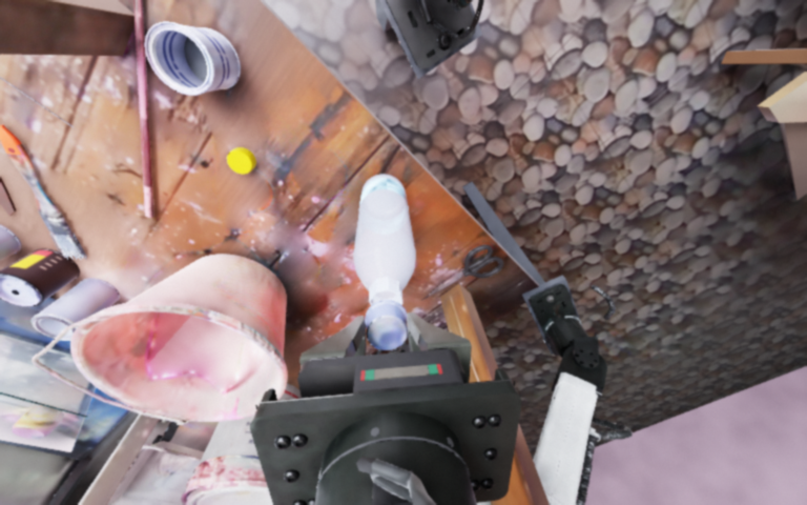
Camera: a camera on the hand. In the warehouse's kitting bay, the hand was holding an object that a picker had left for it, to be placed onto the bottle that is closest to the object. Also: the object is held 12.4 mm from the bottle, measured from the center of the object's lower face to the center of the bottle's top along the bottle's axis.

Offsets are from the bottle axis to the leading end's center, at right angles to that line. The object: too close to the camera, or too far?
Too far
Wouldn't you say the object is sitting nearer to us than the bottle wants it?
No
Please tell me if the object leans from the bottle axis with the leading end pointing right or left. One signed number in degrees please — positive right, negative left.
-0.9
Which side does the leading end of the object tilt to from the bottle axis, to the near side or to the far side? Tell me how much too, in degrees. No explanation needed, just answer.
far side, 14.1°
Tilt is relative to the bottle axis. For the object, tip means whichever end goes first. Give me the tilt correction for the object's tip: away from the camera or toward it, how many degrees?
Toward the camera, 14.1°
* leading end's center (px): (386, 318)
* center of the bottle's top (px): (385, 302)
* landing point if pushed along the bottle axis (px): (386, 307)
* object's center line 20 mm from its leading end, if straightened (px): (386, 339)
